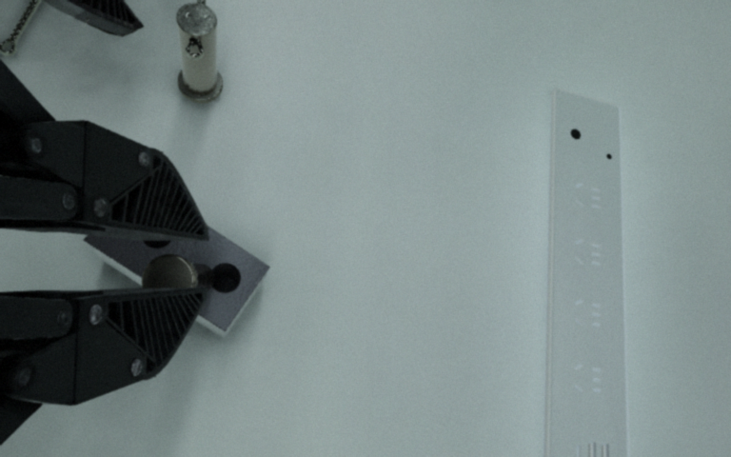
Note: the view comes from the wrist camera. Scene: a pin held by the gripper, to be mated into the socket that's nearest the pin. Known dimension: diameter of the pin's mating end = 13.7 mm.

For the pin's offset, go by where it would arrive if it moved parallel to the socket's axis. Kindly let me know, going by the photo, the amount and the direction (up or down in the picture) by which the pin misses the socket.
Down, 1.7 mm
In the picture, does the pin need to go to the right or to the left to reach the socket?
It needs to go to the right.
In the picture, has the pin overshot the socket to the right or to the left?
It has overshot to the left.
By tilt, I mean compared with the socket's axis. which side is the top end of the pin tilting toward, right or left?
left
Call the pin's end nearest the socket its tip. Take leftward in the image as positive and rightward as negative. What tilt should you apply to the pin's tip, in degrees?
7°
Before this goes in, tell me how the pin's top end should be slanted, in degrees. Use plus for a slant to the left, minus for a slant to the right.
-7°
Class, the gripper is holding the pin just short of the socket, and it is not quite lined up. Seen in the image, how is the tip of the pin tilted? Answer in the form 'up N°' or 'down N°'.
up 11°
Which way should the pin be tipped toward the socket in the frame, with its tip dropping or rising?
dropping
